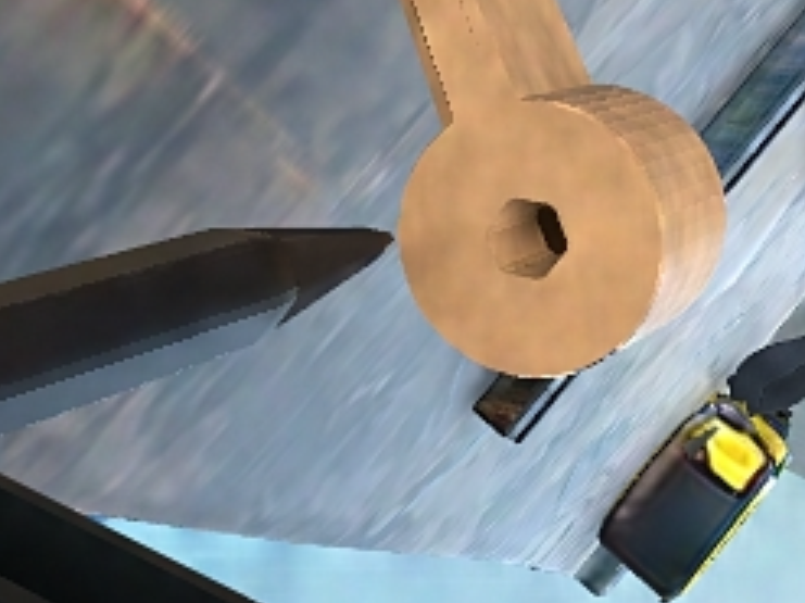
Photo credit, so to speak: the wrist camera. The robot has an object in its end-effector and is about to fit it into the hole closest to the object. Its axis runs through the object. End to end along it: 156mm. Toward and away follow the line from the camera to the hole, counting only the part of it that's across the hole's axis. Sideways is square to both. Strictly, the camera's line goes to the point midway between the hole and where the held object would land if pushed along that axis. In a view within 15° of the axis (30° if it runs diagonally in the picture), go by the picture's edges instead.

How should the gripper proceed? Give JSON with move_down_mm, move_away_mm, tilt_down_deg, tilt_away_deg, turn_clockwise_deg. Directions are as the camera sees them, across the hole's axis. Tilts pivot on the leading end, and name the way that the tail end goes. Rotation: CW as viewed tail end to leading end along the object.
{"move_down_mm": 3.2, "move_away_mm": -5.6, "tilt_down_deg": 0, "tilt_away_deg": -4, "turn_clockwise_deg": 0}
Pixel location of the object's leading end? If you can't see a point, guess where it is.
(387, 238)
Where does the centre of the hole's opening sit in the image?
(526, 238)
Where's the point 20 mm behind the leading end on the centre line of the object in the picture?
(250, 280)
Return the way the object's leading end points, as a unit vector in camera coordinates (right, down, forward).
[0.45, 0.00, 0.90]
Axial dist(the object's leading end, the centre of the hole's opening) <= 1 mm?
no
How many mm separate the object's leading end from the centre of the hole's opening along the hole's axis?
11.4 mm
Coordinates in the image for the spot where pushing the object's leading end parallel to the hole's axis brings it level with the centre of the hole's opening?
(443, 220)
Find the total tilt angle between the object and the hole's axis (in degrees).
4
